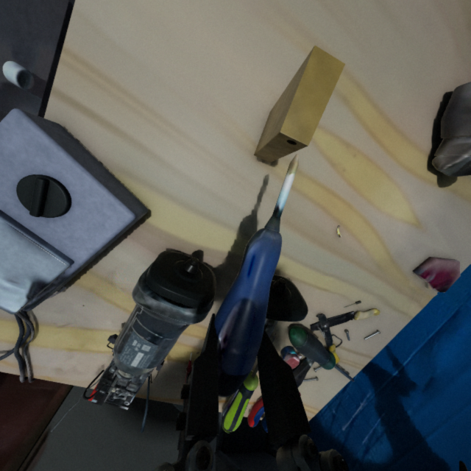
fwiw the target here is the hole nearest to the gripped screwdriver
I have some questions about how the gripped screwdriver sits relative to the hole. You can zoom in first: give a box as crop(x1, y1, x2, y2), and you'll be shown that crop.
crop(260, 100, 360, 200)
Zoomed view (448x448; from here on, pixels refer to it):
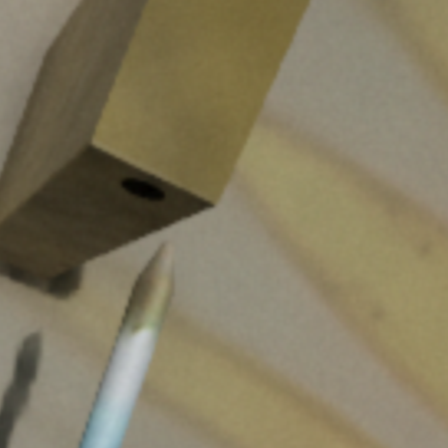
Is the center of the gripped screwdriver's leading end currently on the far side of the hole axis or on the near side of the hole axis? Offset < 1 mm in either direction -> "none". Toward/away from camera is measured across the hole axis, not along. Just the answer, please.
near side
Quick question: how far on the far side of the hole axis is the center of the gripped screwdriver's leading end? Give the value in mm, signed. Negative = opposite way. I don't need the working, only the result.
-8
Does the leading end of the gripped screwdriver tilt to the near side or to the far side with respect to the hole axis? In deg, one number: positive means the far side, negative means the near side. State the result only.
8
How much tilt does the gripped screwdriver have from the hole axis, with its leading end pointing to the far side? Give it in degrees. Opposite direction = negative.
8
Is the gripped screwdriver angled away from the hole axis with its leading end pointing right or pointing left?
left
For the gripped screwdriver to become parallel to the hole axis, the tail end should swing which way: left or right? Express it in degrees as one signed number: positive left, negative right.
6
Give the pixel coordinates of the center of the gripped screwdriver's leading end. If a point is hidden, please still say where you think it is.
(169, 242)
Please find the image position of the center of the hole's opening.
(143, 189)
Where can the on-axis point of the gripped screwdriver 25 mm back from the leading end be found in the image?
(113, 417)
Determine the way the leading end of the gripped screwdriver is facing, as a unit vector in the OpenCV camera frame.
[0.28, -0.95, -0.11]
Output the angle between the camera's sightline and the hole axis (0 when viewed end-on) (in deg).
72 degrees
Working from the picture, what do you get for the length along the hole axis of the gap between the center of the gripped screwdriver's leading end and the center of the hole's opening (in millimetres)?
8 mm
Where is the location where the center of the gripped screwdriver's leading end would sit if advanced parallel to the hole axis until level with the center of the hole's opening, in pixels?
(194, 185)
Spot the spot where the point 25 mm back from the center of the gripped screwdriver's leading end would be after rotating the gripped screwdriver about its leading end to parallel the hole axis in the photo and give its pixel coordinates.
(93, 414)
